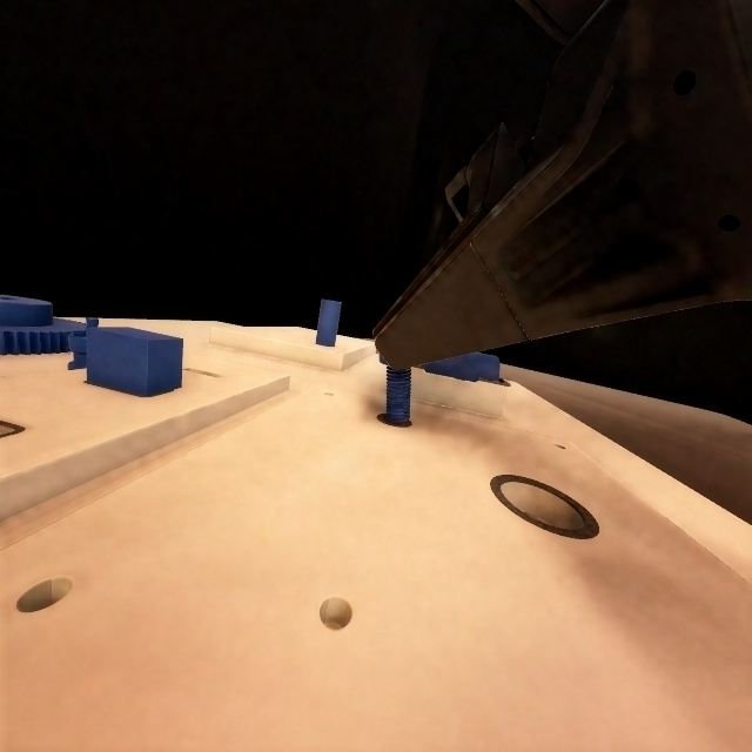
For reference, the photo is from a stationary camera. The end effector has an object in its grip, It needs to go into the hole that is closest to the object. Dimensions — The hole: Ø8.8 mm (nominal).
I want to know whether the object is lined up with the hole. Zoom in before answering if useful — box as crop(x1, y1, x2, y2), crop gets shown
crop(340, 340, 460, 460)
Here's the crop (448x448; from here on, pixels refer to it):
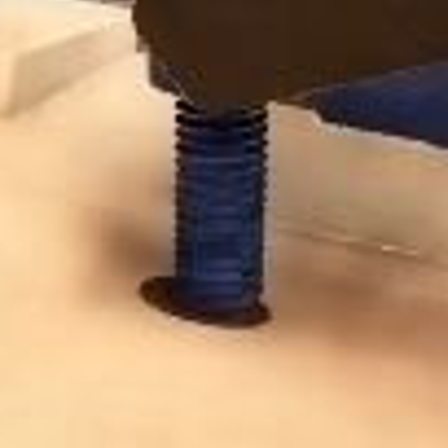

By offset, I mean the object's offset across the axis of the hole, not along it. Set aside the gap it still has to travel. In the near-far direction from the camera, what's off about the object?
It's too near the camera.

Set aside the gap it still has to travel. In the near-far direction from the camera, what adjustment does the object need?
Move it farther from the camera.

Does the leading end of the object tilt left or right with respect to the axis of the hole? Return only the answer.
right

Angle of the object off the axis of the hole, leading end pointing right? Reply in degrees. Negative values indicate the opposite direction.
9

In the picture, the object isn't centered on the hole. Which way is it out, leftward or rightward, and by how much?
Rightward, 1.1 mm
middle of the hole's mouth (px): (204, 300)
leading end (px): (218, 293)
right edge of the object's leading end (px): (263, 297)
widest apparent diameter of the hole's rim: 93 px
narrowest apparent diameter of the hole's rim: 31 px
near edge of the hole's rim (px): (201, 316)
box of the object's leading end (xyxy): [173, 275, 263, 314]
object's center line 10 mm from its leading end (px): (220, 191)
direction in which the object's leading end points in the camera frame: [0.00, 0.96, 0.29]
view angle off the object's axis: 65 deg
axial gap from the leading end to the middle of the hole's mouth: 1.8 mm
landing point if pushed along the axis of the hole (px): (214, 312)
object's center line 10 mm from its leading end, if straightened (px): (239, 190)
